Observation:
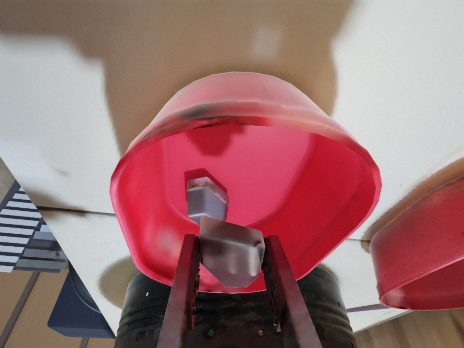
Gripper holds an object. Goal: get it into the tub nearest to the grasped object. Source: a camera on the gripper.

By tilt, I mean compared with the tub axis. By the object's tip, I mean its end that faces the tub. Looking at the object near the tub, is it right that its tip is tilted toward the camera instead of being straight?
No
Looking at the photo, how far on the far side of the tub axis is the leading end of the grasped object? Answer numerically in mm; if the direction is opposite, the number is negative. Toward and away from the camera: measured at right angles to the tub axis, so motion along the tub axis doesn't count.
-22.9
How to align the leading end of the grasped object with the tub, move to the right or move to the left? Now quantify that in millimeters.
0.1 mm right
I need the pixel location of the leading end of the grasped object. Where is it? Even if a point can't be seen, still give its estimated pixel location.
(230, 246)
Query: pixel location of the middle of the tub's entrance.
(230, 246)
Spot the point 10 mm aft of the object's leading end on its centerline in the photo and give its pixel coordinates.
(231, 262)
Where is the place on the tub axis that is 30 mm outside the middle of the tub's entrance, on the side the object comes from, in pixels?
(231, 295)
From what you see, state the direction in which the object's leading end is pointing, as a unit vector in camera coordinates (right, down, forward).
[0.02, -0.62, 0.78]
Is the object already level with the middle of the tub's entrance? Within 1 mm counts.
no
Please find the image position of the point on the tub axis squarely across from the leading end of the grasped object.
(231, 262)
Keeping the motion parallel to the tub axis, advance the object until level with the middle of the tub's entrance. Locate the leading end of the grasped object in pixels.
(230, 229)
